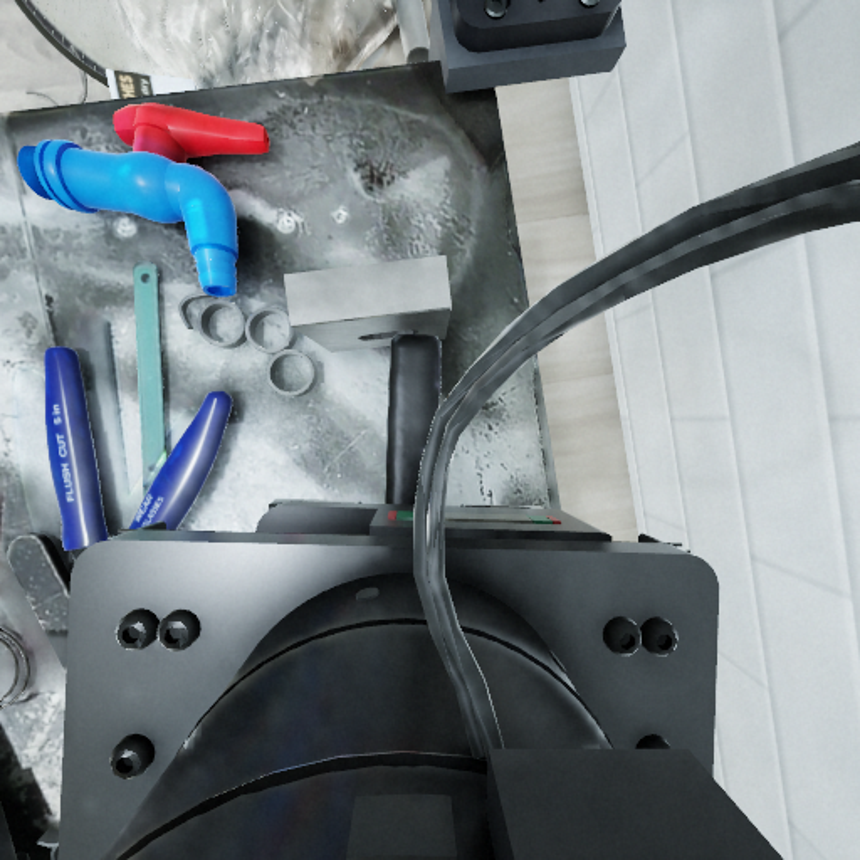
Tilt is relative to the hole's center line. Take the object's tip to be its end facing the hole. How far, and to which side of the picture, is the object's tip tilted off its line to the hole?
9° to the right
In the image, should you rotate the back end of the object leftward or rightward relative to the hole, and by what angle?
Rightward, 9°
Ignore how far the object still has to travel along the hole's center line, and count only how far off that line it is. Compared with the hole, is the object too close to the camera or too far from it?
Too close
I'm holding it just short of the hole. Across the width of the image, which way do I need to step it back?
To the left.
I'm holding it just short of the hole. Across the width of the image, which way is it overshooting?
To the right.
